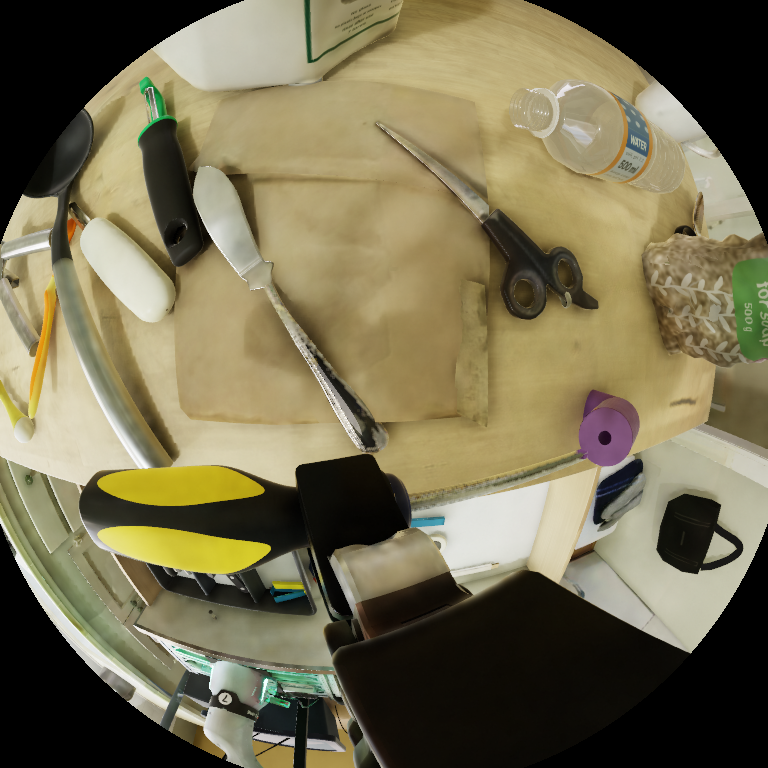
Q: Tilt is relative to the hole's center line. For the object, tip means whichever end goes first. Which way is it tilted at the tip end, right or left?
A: right
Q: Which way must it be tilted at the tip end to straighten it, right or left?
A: left
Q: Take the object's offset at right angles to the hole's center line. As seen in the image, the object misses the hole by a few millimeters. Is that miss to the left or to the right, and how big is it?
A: To the left, 4.2 mm
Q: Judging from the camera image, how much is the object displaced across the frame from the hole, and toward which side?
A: 4.2 mm toward the left
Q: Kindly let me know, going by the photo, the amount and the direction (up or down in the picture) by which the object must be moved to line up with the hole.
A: Up, 3.4 mm
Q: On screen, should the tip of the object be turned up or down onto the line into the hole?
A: up
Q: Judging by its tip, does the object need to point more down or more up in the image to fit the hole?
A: up
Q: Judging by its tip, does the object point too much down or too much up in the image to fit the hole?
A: down
